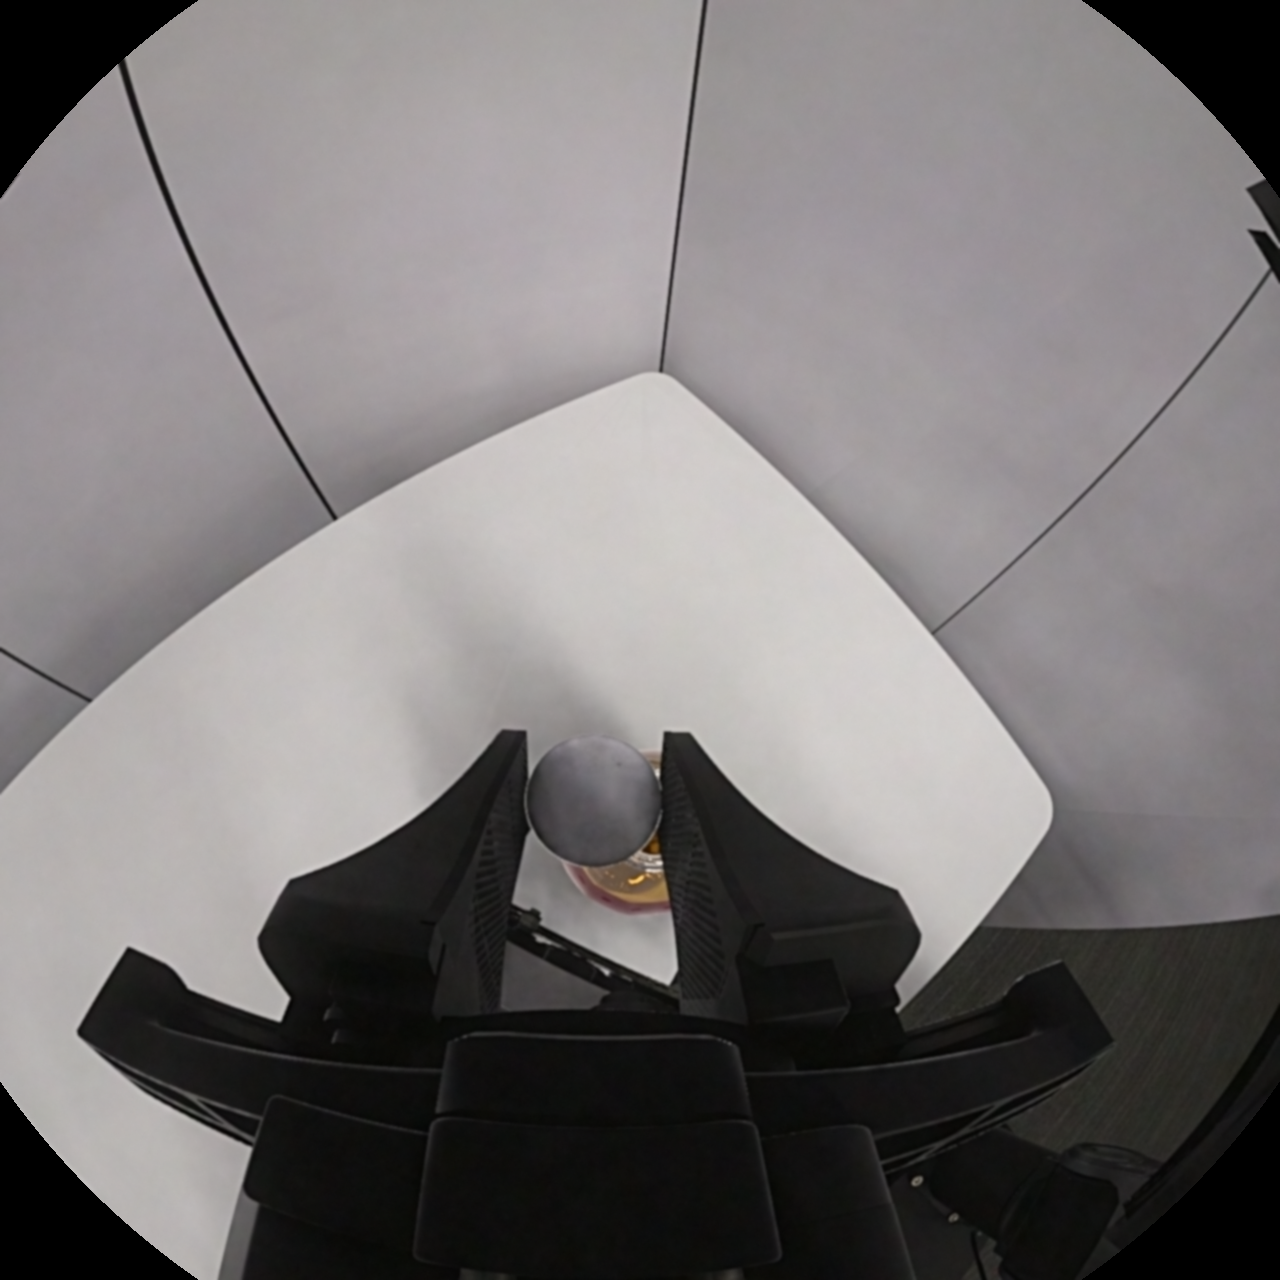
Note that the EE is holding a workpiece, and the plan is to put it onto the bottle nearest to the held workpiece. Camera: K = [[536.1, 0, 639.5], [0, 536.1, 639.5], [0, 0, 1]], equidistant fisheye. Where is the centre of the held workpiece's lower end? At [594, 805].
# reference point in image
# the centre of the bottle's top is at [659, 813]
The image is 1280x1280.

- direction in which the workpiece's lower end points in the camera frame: [-0.05, 0.41, 0.91]
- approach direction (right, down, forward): [-0.06, 0.42, 0.91]
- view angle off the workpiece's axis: 7°
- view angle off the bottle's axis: 8°
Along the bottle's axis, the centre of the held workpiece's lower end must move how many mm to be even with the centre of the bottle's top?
Hard to tell from nearly end-on: roughly 2 to 17 mm. A side view would settle it.
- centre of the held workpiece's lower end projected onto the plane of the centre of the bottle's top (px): [596, 811]
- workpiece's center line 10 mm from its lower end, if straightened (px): [594, 800]
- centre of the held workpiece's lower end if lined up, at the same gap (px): [664, 807]
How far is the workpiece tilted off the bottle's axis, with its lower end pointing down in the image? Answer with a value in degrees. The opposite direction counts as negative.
0
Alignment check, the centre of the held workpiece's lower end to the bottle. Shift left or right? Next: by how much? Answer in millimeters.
right, 17 mm
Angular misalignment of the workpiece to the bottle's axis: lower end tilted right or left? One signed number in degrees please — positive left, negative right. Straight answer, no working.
0
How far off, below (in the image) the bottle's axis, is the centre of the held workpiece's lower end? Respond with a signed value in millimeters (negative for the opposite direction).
0
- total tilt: 0°
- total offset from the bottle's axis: 17 mm
